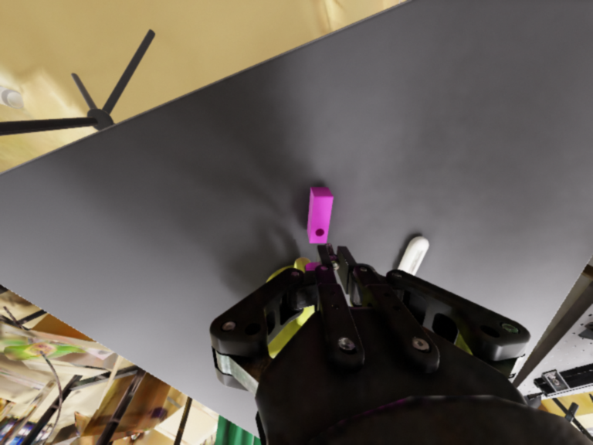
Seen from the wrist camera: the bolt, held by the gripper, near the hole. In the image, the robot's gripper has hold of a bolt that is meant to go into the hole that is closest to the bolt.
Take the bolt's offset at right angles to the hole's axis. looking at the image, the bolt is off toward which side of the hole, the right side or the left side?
the right side
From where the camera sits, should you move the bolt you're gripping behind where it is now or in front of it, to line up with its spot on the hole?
In front
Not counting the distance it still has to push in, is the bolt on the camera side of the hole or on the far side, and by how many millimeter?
On the far side, 9.1 mm.
